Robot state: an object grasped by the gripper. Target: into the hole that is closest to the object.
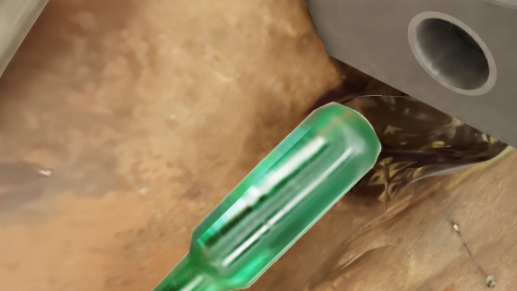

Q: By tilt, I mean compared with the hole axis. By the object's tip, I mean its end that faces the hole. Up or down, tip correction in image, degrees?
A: Down 2°
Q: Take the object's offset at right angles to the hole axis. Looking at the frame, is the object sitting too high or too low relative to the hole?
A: Too high
